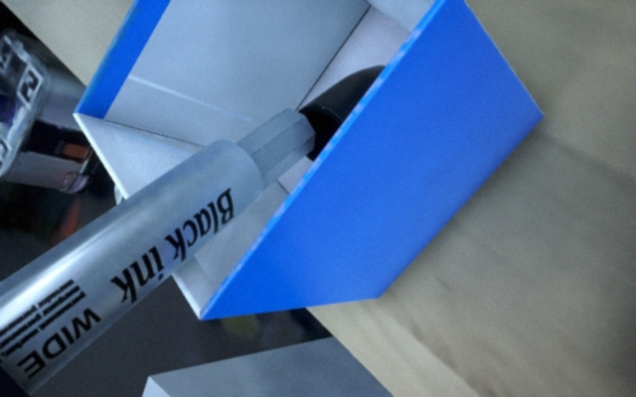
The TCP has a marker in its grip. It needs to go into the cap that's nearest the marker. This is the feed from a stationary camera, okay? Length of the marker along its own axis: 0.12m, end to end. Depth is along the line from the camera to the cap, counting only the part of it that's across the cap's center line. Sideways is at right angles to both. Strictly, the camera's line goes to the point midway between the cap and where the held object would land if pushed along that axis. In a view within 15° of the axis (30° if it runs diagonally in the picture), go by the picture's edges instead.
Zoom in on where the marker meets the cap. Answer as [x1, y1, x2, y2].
[120, 30, 380, 290]
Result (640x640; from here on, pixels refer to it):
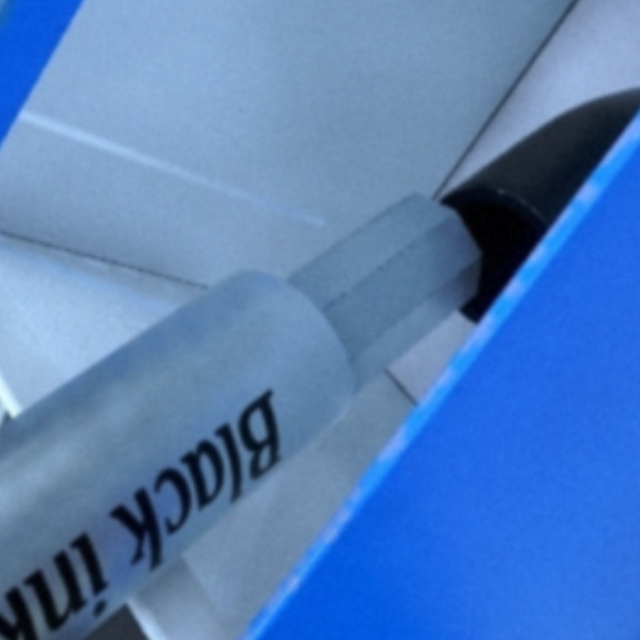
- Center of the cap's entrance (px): (495, 264)
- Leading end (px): (431, 250)
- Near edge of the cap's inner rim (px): (537, 231)
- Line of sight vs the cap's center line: 41°
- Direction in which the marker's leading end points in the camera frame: [0.54, -0.53, 0.65]
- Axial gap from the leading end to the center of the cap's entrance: 0.28 cm
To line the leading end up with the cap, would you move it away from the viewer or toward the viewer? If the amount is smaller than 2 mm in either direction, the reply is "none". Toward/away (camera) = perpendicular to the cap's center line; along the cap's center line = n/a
Toward
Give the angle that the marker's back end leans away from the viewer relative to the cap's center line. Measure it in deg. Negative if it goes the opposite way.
3
